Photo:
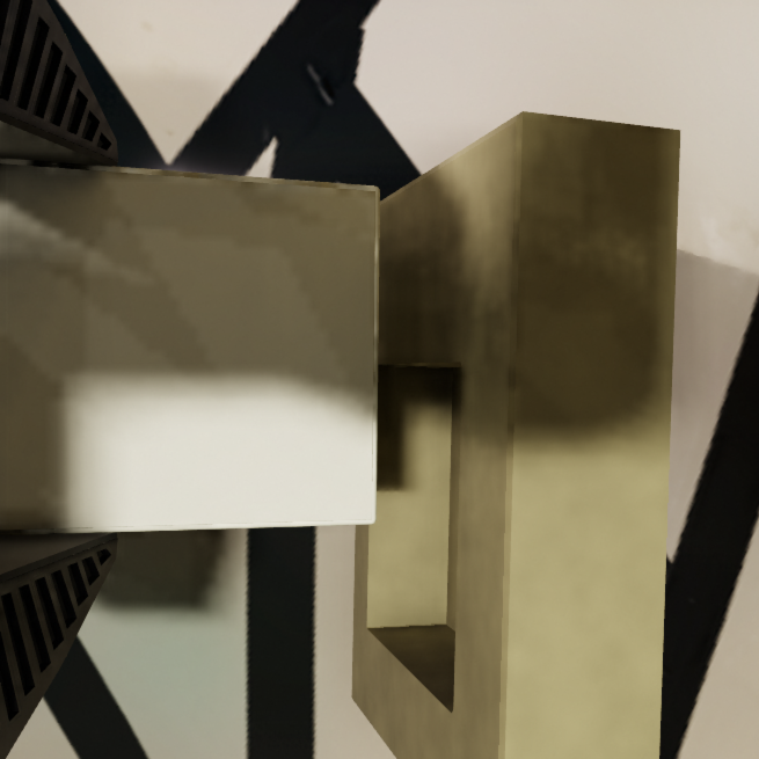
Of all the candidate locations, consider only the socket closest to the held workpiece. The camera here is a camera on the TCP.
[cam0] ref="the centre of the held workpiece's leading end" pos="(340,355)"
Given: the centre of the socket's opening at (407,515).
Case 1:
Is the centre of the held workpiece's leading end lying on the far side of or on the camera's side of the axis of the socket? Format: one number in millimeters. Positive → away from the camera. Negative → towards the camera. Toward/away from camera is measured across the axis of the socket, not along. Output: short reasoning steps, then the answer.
Leading end at (340,355), socket at (407,515)
Gap along the axis ≈ 13.1 mm
Pushed straight in, it lands at (405,357)
Its miss has a component of 3.6 px away from the camera
Scale that way ≈ 1.13 px/mm
Offset = 3.6 / 1.13 = 3.2 mm
Answer: +3.2
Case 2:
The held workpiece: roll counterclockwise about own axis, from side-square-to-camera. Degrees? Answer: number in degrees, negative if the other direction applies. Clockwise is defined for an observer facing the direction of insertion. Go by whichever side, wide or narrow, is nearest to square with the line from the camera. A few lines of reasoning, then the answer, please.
Across its leading end, its midline runs from (339,499) to (342,207)
Square to the camera, that would run from (339,499) to (341,207)
So it's rolled about 0°
Answer: 0
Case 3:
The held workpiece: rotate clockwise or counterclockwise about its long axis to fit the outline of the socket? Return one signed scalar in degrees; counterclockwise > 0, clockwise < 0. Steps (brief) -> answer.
Across its leading end, its midline runs from (339,499) to (342,207)
Matched to the socket, that would run from (340,500) to (341,208)
So it's rolled about 1° clockwise
Answer: +1
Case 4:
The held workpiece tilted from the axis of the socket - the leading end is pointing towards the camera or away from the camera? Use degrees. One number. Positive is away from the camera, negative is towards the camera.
0
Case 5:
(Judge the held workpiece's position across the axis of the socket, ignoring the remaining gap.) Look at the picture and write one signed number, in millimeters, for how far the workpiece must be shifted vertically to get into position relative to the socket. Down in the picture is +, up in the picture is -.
+31.9 mm
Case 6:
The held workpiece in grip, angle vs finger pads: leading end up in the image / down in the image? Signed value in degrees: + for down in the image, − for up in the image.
0
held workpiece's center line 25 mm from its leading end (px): (209,352)
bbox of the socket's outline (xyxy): [366, 361, 462, 715]
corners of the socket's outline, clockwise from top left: (372,364), (462,361), (453,715), (366,628)
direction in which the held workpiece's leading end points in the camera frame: [0.93, -0.01, 0.38]
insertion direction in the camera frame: [0.93, 0.01, 0.37]
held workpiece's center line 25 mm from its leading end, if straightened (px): (209,350)
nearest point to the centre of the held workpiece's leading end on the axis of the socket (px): (341,516)
